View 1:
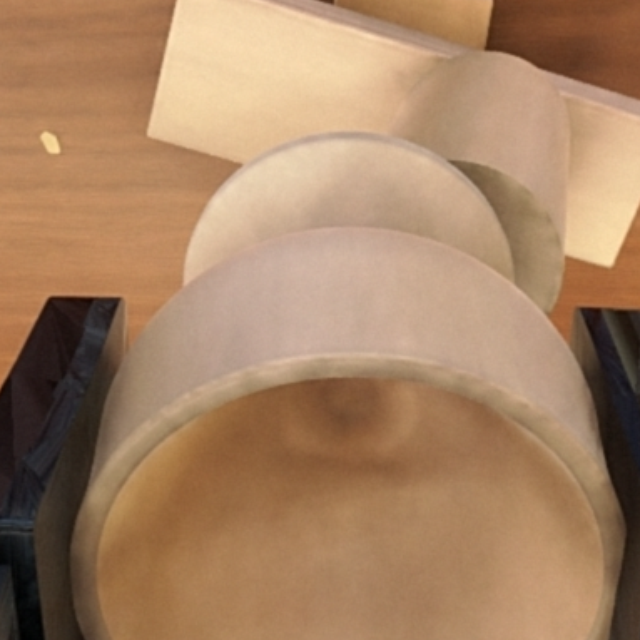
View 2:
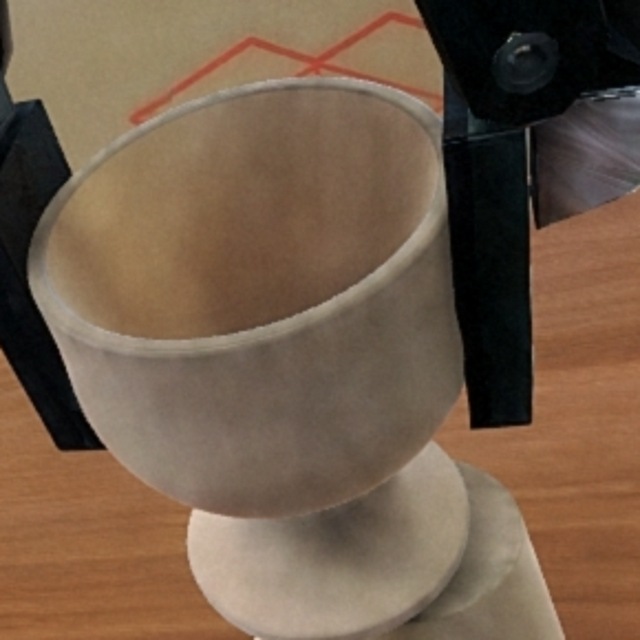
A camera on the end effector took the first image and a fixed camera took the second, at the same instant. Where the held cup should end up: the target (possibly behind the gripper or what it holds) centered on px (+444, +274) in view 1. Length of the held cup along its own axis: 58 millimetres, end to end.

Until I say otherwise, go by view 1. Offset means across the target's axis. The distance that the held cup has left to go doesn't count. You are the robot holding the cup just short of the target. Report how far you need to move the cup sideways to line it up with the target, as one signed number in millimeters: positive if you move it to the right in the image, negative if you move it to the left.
+12.2 mm
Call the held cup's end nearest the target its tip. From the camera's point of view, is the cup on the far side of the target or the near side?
The near side
